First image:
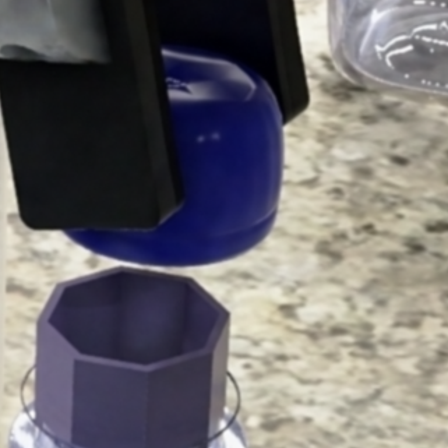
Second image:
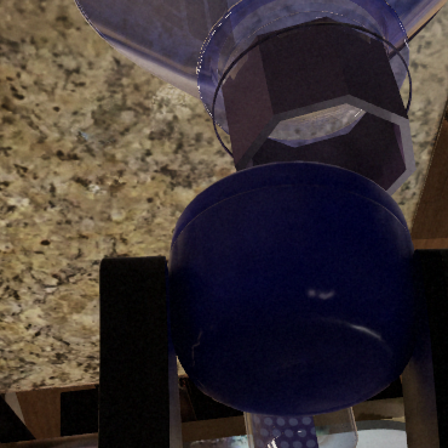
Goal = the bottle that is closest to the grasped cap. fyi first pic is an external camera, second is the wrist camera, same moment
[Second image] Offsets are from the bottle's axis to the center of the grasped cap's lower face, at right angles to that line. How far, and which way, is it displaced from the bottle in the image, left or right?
7.2 mm left
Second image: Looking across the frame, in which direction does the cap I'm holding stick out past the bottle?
To the left.
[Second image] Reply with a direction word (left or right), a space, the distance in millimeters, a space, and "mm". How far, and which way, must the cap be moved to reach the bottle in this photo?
right 7.2 mm
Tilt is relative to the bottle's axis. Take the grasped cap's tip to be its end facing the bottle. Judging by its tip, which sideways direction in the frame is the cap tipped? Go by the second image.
Right
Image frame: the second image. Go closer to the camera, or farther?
Farther.
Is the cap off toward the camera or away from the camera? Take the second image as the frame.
toward the camera
